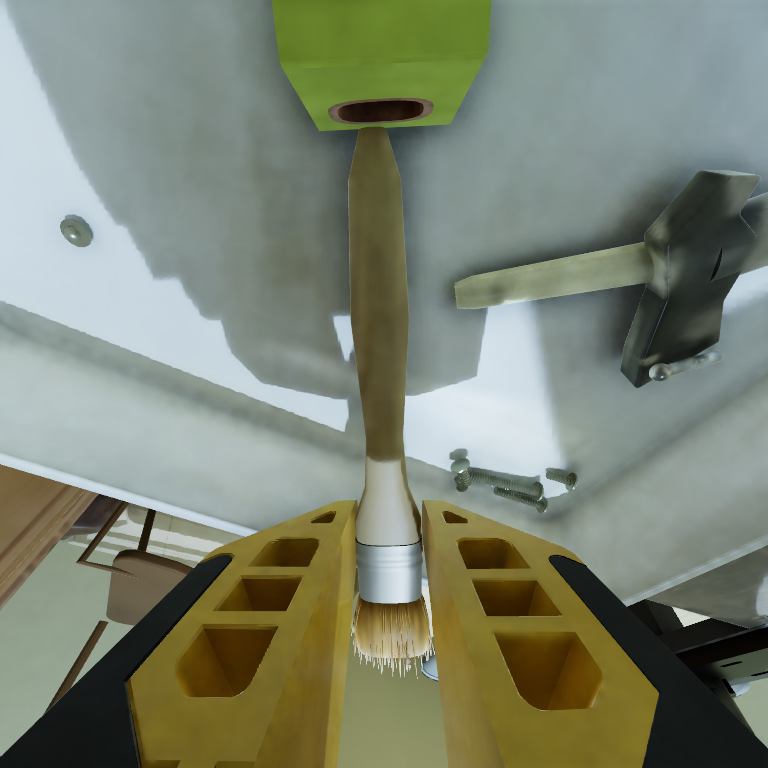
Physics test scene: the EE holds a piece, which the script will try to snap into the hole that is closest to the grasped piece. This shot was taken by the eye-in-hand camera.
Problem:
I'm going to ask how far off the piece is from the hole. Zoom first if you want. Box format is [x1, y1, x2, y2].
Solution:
[240, 60, 540, 360]
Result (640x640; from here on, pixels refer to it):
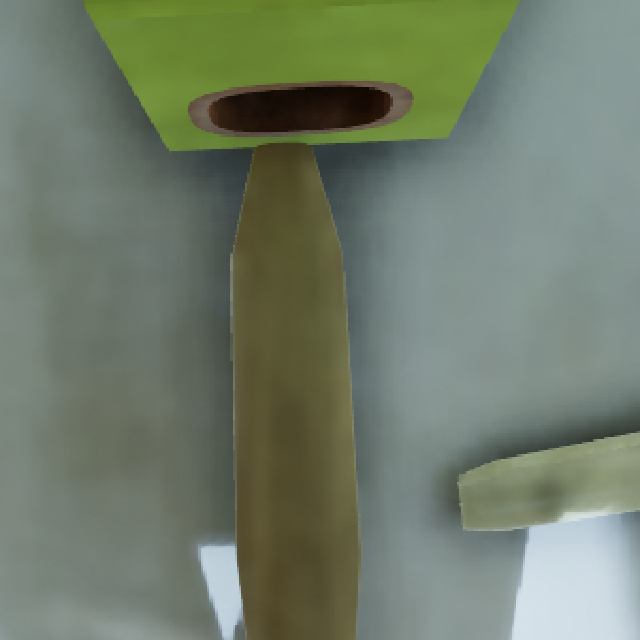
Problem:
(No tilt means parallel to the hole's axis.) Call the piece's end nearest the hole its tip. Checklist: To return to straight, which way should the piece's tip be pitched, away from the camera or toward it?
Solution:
The tip should be pitched 4.4° toward the camera.
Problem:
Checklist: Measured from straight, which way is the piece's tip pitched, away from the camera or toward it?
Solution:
The tip is pitched 4.4° away from the camera.
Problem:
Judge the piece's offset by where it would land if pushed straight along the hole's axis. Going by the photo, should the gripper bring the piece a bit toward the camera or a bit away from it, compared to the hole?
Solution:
A bit toward the camera, 2.5 mm.
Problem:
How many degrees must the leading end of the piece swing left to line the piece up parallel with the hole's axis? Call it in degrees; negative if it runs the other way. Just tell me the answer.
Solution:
0.3
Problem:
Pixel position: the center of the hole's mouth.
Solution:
[300, 111]
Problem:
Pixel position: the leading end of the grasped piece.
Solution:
[283, 152]
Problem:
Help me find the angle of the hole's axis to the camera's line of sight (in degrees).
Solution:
73.4 deg
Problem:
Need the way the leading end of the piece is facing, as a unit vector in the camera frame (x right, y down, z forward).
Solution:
[-0.04, -0.95, -0.32]
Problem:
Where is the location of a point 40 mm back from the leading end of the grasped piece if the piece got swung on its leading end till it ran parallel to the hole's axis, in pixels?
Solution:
[303, 605]
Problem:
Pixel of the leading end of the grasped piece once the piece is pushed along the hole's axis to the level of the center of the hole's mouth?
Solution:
[281, 123]
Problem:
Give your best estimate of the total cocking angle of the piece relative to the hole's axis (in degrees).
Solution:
4.4 deg
